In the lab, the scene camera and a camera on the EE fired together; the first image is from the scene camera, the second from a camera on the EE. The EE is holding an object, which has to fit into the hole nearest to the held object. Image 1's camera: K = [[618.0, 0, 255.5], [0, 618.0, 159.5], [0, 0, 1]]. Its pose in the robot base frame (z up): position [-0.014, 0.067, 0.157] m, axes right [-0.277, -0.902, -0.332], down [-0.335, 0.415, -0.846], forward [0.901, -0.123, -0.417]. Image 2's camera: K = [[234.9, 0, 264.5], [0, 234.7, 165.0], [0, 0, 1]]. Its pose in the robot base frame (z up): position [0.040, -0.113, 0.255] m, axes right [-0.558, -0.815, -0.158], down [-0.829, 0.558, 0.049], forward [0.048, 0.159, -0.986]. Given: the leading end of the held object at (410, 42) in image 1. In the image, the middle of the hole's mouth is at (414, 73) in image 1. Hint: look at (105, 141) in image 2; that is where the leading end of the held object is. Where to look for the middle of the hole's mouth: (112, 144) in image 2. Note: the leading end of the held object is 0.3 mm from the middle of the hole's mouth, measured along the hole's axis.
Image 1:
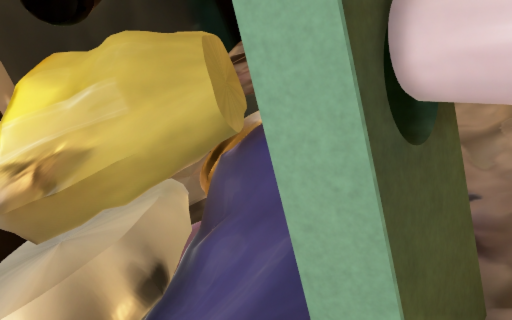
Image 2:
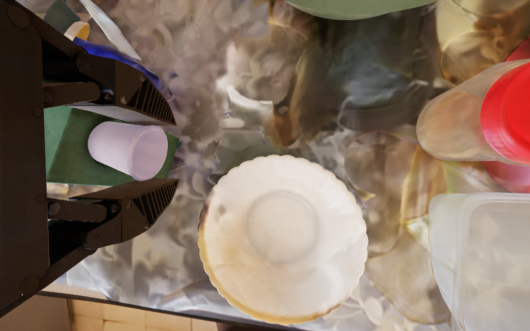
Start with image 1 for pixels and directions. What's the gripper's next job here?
Shift the object 8.0 mm down in the image and 1.2 mm away from the camera. Then guide it straight in.
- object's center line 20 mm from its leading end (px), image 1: (491, 31)
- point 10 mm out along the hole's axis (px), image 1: (452, 68)
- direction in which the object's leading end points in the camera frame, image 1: [-0.81, 0.02, 0.59]
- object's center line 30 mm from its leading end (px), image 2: (141, 151)
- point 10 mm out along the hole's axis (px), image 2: (124, 147)
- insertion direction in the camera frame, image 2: [-0.96, -0.24, 0.14]
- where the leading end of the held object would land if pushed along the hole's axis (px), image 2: (104, 141)
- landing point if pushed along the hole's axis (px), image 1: (409, 42)
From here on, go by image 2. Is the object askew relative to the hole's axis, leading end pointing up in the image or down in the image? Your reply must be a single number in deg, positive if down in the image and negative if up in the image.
-1
